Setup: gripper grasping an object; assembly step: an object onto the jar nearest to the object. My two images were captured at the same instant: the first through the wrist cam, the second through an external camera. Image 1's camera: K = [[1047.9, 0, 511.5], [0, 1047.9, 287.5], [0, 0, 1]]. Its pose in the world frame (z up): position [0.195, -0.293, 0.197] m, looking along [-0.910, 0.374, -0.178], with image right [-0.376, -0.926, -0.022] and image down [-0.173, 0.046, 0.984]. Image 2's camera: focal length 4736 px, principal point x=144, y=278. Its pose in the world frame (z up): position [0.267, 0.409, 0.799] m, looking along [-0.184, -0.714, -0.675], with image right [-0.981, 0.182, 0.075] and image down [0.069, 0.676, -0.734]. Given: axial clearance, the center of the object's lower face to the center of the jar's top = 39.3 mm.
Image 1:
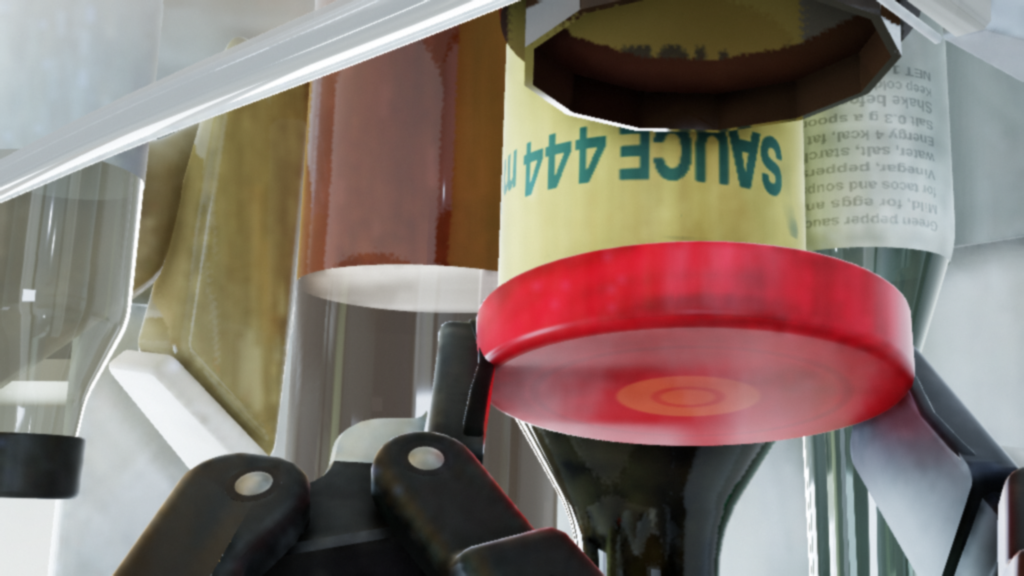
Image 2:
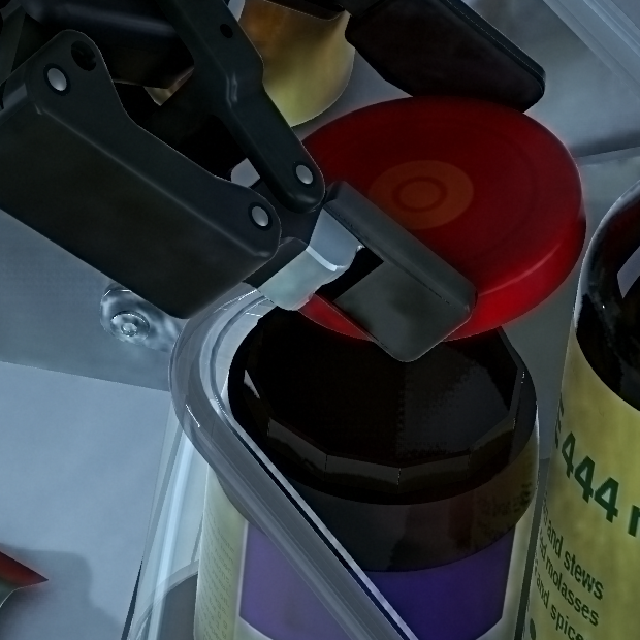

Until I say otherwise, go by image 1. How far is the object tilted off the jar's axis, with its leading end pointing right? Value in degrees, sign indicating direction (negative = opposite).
-1
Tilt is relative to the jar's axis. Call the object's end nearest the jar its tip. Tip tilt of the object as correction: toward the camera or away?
As correction, the tip should be tilted 12° toward the camera.
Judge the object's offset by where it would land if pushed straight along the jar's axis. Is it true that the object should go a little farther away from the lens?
No
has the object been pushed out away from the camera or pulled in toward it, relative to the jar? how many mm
pushed out away from the camera, 3.6 mm
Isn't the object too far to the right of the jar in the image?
No
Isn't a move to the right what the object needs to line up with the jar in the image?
Yes
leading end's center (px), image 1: x=686, y=327
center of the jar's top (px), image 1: x=704, y=73
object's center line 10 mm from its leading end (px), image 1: x=687, y=390
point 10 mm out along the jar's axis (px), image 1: x=704, y=135
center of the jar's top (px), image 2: x=385, y=367
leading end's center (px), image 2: x=425, y=236
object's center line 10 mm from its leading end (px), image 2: x=420, y=198
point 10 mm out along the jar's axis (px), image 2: x=390, y=331
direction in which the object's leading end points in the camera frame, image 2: [0.13, 0.74, 0.66]
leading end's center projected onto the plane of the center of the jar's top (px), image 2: x=402, y=378
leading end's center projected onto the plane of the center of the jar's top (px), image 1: x=684, y=82
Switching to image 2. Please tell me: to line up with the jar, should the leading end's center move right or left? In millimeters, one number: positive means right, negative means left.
-3.9
